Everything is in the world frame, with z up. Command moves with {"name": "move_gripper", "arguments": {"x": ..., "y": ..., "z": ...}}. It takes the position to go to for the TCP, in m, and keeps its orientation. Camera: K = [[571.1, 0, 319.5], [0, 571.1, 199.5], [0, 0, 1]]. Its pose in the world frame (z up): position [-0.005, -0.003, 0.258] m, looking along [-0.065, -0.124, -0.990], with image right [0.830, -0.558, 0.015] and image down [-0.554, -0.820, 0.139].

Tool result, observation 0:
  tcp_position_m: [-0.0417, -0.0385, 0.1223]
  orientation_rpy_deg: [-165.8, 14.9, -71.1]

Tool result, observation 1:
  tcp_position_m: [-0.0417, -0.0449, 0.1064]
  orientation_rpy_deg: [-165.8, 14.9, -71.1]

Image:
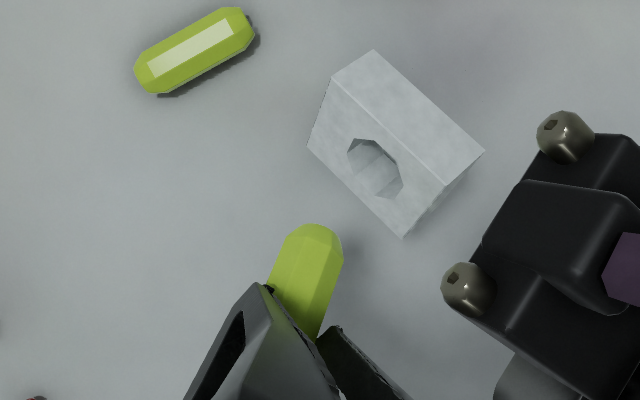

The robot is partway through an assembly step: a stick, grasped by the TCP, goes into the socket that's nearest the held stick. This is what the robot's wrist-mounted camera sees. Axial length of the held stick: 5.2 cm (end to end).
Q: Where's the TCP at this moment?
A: [-0.0417, -0.0449, 0.1064]
